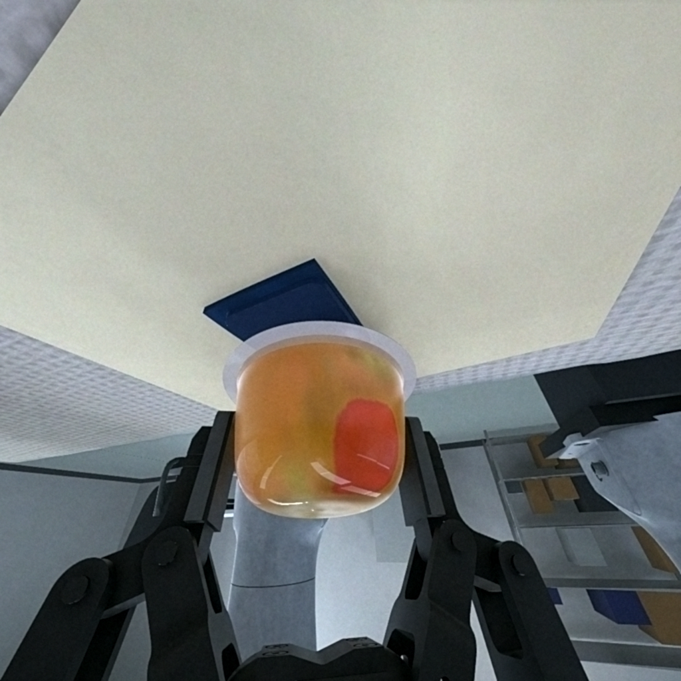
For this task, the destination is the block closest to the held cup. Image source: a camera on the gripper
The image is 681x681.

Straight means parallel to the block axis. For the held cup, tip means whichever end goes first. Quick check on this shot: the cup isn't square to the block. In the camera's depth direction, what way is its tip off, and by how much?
Away from the camera, 8°

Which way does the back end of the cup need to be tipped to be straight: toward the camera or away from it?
The back end needs to be tipped away from the camera.

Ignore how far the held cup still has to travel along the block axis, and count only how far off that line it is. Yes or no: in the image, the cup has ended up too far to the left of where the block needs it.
No

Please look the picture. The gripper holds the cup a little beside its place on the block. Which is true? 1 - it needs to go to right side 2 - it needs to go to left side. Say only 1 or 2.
2
